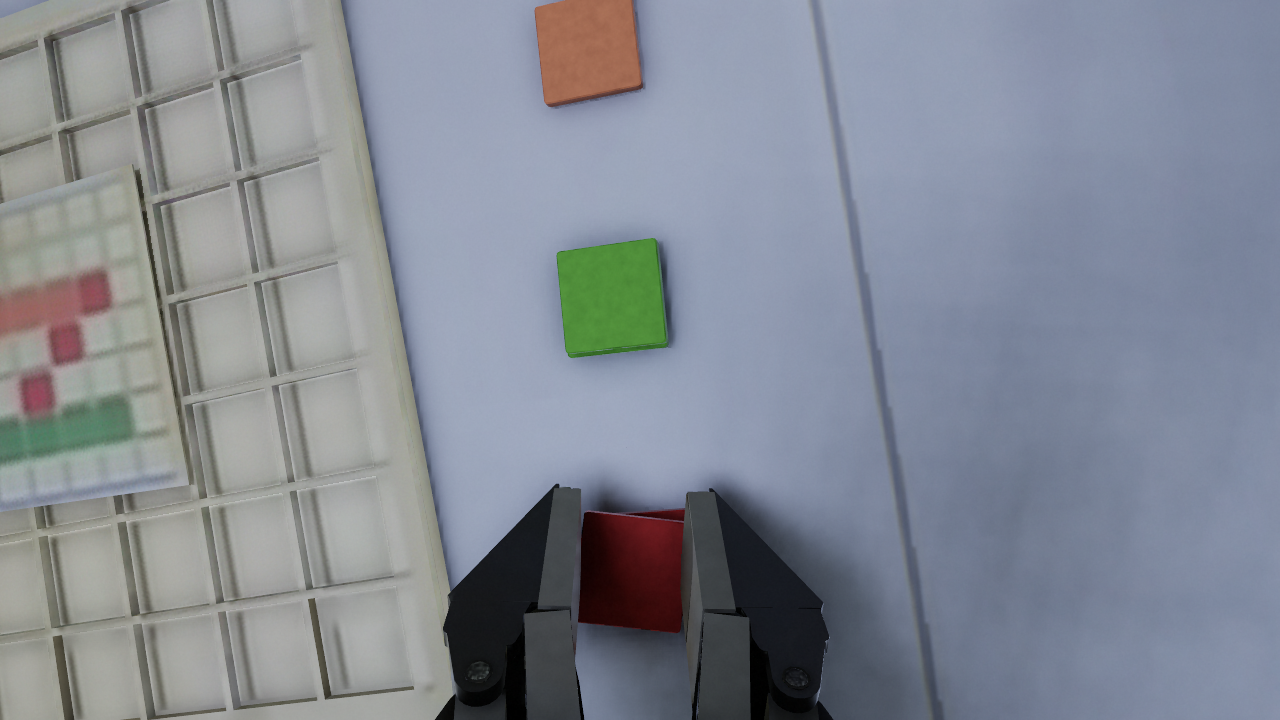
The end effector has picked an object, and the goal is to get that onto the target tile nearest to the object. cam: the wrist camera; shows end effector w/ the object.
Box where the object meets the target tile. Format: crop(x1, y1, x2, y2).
crop(510, 450, 750, 690)
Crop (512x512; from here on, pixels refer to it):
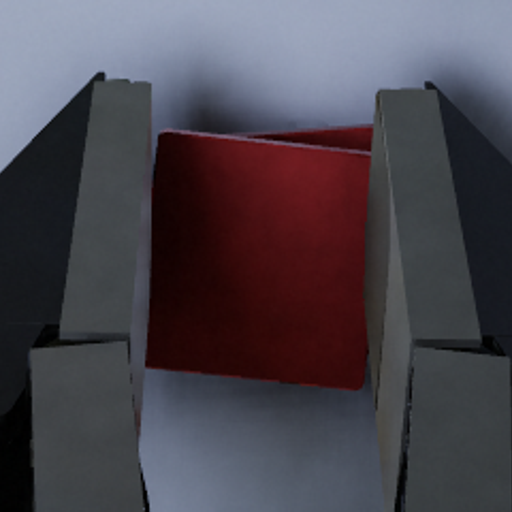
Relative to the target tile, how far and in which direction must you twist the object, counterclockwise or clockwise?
Twist it 13° counterclockwise.
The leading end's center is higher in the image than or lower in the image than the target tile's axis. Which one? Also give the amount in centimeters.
0.0 cm
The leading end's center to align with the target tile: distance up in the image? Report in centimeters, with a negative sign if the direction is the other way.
0.0
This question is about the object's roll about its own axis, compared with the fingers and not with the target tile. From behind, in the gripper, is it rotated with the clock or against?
with
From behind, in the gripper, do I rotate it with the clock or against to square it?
against
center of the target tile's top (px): (278, 246)
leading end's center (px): (260, 255)
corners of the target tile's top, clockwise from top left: (159, 141), (376, 126), (401, 355), (182, 364)
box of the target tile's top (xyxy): [159, 126, 401, 364]
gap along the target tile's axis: 0.6 cm
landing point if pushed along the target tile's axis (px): (272, 242)
